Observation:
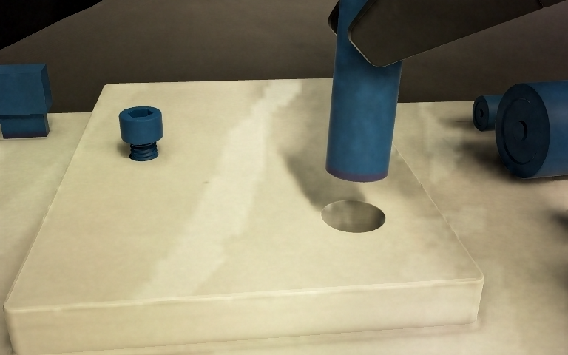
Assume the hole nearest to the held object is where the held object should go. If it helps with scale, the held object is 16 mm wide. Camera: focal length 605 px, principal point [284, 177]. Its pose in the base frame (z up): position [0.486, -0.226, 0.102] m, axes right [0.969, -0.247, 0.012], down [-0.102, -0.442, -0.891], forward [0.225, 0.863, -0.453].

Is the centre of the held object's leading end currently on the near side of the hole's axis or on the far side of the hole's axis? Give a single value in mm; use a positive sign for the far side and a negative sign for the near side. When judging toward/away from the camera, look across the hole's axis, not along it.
-0.4
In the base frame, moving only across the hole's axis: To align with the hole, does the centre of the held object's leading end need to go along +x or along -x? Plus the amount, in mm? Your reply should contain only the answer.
+x, 0.2 mm
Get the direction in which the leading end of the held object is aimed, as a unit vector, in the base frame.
[-0.08, -0.10, -0.99]
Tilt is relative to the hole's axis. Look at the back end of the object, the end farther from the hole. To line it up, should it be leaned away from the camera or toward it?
Toward it
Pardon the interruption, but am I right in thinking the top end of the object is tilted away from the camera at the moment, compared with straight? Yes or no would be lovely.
Yes
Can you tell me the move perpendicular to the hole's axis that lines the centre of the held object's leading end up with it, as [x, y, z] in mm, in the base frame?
[0.2, 0.4, 0.0]
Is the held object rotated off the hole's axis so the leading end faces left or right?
left
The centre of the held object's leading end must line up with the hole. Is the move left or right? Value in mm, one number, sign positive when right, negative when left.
0.0
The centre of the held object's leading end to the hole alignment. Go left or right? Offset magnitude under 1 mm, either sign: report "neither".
neither
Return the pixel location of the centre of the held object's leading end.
[356, 171]
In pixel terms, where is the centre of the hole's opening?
[353, 215]
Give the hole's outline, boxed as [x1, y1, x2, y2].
[321, 200, 384, 232]
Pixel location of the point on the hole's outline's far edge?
[354, 200]
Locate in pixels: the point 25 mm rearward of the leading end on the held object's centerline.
[366, 74]
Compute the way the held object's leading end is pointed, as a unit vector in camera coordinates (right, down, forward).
[-0.06, 0.94, 0.35]
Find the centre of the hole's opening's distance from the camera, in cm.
16.2 cm
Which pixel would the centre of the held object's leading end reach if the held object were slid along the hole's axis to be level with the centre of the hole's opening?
[353, 216]
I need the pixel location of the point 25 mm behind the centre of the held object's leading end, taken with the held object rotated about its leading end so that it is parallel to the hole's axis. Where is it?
[363, 77]
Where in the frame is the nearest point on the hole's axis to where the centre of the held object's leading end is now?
[356, 171]
